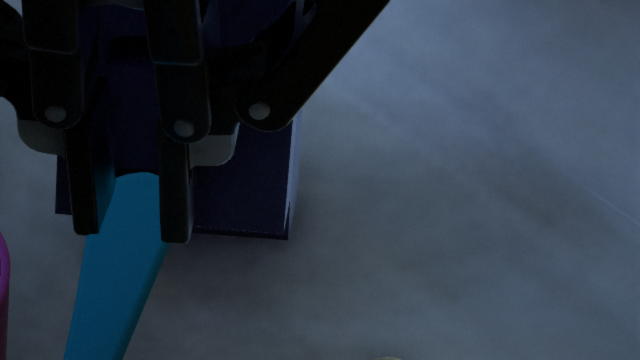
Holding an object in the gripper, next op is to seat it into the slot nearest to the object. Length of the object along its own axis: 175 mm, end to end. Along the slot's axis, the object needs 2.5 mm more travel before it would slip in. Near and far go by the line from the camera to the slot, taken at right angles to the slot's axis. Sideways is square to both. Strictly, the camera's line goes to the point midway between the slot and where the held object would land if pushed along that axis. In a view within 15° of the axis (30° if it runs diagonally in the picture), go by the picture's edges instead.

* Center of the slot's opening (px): (144, 184)
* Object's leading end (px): (146, 178)
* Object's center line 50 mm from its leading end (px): (110, 299)
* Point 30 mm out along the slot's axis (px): (126, 214)
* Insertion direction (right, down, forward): [0.03, -0.25, 0.97]
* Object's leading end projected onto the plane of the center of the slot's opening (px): (148, 175)
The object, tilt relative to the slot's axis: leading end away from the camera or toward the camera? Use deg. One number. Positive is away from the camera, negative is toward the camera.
-22
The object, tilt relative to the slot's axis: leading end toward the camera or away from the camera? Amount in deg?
Toward, 22°
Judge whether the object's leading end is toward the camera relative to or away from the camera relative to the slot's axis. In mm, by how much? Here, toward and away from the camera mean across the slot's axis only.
Toward, 2.8 mm
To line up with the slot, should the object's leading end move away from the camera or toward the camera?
Away
